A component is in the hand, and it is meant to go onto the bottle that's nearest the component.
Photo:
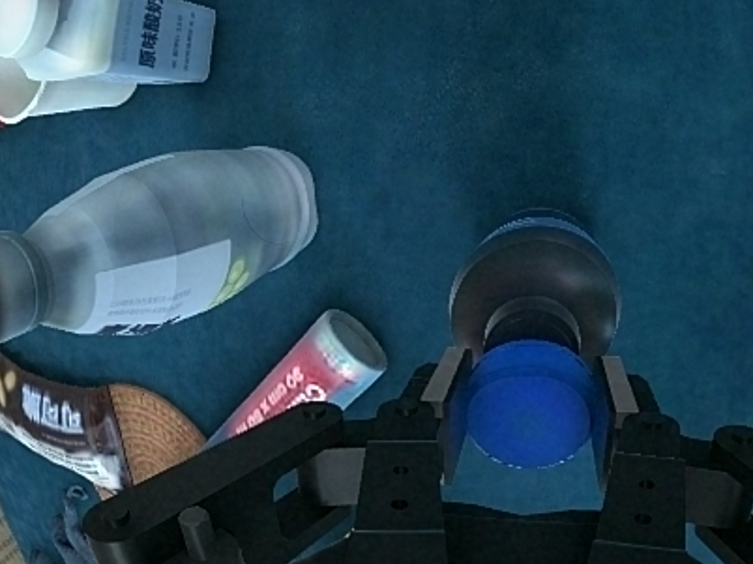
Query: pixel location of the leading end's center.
(530, 391)
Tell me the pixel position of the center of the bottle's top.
(531, 358)
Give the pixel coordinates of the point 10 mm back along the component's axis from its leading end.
(530, 412)
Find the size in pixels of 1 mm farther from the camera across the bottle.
3.3
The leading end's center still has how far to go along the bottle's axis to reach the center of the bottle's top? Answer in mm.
7.9 mm
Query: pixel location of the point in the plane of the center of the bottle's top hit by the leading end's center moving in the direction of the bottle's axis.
(531, 380)
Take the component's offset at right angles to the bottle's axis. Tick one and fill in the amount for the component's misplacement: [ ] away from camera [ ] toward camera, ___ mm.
Away from camera, 6.8 mm
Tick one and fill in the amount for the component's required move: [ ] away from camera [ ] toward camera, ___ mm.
Toward camera, 6.8 mm
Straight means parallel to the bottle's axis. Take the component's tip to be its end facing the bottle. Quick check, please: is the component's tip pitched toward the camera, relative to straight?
Yes
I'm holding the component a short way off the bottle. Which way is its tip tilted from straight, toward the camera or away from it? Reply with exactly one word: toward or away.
toward
